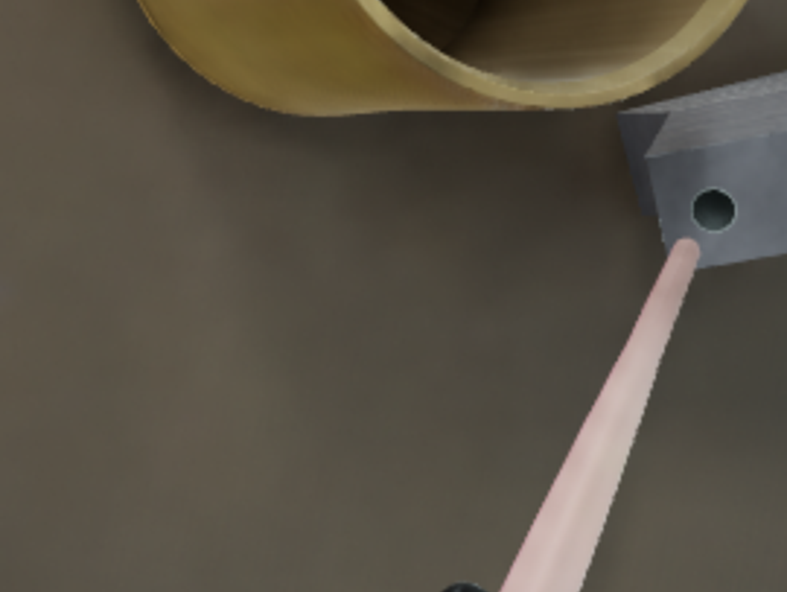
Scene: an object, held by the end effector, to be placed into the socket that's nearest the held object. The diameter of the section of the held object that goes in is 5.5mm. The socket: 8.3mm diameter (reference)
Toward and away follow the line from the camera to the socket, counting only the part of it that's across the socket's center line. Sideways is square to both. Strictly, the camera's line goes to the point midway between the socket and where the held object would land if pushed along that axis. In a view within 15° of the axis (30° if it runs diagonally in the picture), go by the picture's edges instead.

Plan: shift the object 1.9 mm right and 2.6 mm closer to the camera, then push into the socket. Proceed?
Yes. It's already straight, so go ahead.

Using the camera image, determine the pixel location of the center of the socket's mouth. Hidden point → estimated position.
(713, 210)

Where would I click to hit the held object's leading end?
(687, 249)

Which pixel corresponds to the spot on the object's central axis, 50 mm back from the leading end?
(653, 327)

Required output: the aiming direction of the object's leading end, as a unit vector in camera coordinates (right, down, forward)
[0.07, -0.27, 0.96]

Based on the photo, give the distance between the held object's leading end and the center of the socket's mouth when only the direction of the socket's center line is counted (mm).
22.9 mm

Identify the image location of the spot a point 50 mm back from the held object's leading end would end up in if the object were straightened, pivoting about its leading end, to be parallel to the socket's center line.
(653, 332)

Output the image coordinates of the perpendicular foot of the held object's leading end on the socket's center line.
(701, 241)

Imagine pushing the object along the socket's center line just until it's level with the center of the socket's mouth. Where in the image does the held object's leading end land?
(699, 218)
